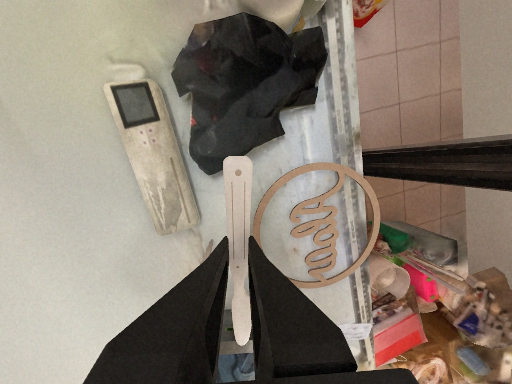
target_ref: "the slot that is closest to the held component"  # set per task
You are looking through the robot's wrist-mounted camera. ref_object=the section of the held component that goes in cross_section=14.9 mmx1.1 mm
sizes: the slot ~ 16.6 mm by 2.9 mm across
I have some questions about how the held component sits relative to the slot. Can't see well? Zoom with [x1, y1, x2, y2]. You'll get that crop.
[190, 284, 290, 384]
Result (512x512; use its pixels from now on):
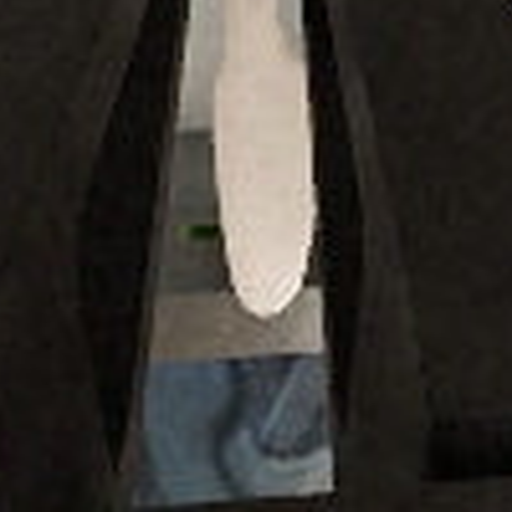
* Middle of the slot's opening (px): x=225, y=230
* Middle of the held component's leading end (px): x=269, y=311
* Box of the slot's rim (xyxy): [187, 222, 262, 239]
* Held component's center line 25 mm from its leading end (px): x=269, y=241
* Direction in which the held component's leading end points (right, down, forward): [-0.03, 0.91, 0.40]
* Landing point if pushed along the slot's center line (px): x=267, y=332
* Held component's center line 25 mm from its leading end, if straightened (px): x=276, y=240

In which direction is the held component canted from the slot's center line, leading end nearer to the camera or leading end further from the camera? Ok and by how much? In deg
0 degrees

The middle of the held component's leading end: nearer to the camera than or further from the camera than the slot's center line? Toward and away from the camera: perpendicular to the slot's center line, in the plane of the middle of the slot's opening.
Nearer
